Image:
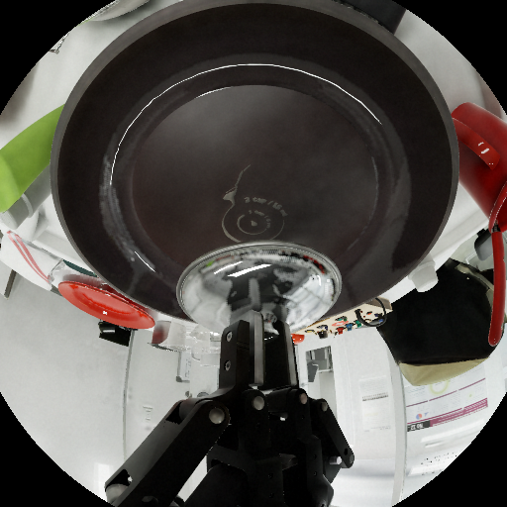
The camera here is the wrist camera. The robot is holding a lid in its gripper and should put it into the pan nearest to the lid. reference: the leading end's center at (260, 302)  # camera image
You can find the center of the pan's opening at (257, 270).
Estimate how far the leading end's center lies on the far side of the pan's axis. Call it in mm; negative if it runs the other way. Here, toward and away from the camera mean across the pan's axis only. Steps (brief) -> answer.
Leading end at (260, 302), pan at (257, 270)
Gap along the axis ≈ 31.4 mm
Pushed straight in, it lands at (258, 257)
Its miss has a component of 12.5 px nearer to the camera
Scale that way ≈ 0.8 px/mm
Offset = 12.5 / 0.8 = 15.6 mm
Answer: -15.6
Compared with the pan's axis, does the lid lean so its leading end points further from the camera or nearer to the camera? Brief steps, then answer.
Leading end at (260, 302)
10 mm back along its center line: (261, 317)
If it were straight, that would be at (260, 318)
The difference has a component of 0.9 px nearer to the camera
At about 0.56 px/mm, that's 0.9 / 0.56 = 1.6 mm
Its tail end leans asin(1.6 / 10) = 9° that way, so its leading end points further from the camera
Answer: further
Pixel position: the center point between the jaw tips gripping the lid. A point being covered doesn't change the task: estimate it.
(257, 323)
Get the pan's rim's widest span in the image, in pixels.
396 px
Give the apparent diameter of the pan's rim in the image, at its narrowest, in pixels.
320 px
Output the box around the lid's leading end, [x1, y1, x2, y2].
[177, 237, 340, 334]
